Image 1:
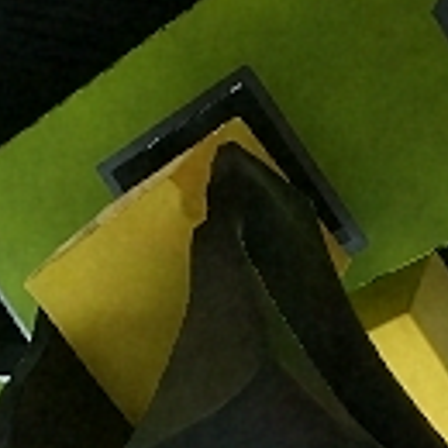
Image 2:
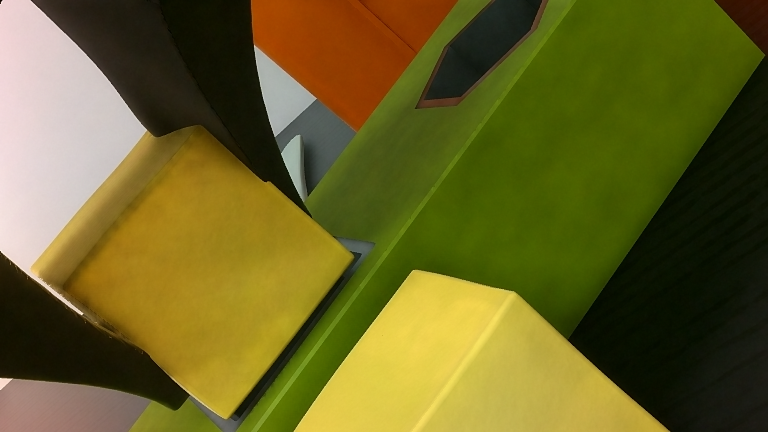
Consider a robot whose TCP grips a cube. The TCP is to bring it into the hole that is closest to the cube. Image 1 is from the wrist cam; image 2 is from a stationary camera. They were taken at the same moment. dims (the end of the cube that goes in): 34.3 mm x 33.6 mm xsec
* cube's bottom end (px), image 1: (225, 232)
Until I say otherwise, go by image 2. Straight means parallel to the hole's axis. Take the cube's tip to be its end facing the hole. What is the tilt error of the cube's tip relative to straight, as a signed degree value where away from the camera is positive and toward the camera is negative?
+4°
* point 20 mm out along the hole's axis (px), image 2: (186, 256)
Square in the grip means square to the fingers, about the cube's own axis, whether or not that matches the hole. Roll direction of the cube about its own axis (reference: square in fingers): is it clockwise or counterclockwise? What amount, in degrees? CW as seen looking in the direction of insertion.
2 degrees clockwise
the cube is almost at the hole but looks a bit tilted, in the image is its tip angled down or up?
its tip is angled down.
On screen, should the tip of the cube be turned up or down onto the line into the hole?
up
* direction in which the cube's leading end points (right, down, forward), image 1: [0.30, -0.32, 0.90]
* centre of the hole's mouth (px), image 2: (272, 323)
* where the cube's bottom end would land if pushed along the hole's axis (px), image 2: (273, 333)
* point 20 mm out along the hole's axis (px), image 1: (183, 242)
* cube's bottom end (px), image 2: (259, 323)
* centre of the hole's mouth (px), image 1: (225, 204)
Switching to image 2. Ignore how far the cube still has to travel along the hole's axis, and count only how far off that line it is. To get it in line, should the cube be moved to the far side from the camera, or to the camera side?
To the far side from the camera, 4 mm.
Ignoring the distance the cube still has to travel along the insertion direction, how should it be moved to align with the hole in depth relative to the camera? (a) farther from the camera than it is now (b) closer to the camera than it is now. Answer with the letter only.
a
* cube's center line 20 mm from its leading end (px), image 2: (175, 252)
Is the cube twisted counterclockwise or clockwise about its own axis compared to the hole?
counterclockwise
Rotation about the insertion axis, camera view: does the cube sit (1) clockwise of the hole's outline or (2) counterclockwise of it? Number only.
2
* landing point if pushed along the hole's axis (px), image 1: (230, 226)
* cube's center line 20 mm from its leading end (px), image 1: (190, 278)
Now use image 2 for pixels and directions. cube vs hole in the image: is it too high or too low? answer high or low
low
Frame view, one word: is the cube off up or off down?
down
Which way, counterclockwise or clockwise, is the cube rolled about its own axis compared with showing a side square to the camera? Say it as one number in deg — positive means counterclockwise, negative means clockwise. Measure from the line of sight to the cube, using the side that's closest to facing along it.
+6
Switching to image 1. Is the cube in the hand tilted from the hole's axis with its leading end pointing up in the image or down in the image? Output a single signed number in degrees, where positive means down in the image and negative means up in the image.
-2
